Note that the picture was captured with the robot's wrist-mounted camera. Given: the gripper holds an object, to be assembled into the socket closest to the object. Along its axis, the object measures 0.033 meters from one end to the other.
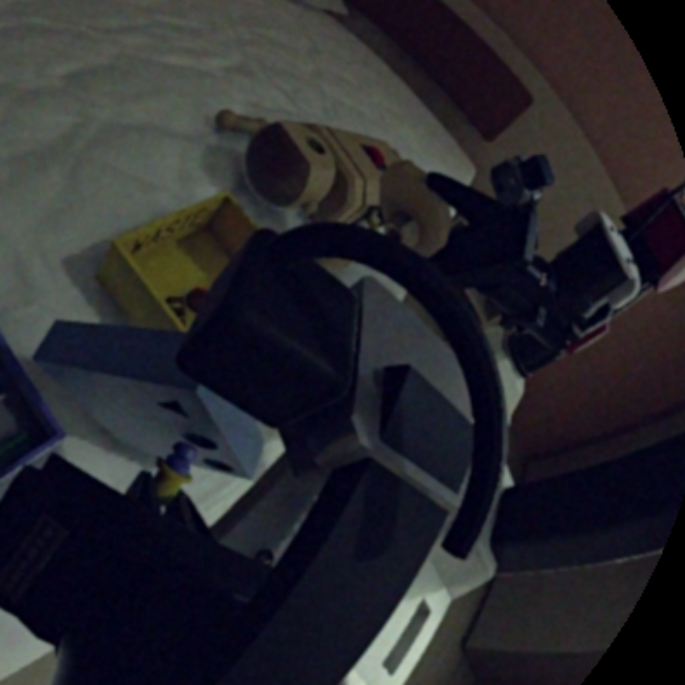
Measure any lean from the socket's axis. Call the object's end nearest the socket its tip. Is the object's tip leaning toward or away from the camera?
It's leaning toward the camera.
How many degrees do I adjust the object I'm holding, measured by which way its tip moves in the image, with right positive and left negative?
-9°
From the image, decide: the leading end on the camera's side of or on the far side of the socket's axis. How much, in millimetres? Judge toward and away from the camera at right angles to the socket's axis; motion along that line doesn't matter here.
Can't tell exactly from this view: somewhere between 14 mm to the camera's side and 0 mm. I'd look again from closer, or from another side.
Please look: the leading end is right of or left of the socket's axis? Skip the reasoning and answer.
Left
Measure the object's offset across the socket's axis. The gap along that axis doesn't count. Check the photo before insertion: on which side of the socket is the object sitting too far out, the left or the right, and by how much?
The left, 4 mm
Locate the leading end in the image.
[188, 445]
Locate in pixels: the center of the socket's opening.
[199, 441]
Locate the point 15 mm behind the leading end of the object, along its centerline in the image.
[173, 471]
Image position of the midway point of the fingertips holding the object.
[159, 488]
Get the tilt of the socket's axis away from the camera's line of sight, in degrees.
74
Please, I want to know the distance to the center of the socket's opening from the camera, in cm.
19.9 cm
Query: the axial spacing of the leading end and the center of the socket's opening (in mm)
6
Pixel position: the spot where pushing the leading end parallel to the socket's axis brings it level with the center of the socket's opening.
[193, 434]
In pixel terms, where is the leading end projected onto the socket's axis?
[195, 452]
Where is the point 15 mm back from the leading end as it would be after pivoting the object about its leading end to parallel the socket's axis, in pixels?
[177, 473]
